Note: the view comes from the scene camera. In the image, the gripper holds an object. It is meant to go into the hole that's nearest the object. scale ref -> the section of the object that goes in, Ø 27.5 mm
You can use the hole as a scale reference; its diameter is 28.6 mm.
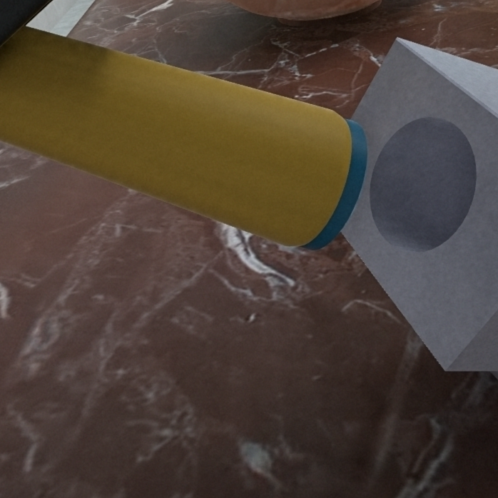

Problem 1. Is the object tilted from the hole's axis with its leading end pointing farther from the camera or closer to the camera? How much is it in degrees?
Closer, 13°

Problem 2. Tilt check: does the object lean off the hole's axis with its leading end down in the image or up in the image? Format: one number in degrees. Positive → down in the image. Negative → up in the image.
7

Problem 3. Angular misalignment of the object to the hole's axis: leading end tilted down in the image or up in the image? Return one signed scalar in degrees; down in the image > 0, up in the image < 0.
7

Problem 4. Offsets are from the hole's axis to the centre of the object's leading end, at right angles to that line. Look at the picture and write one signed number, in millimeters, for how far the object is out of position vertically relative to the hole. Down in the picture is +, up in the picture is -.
+3 mm

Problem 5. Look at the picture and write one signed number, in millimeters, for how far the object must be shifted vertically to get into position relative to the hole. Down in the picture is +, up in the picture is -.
-3 mm
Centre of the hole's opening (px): (418, 184)
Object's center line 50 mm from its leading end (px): (85, 107)
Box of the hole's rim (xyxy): [369, 117, 476, 252]
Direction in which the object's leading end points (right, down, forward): [0.93, 0.27, 0.24]
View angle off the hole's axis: 44°
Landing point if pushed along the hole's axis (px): (412, 200)
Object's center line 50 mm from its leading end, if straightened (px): (89, 146)
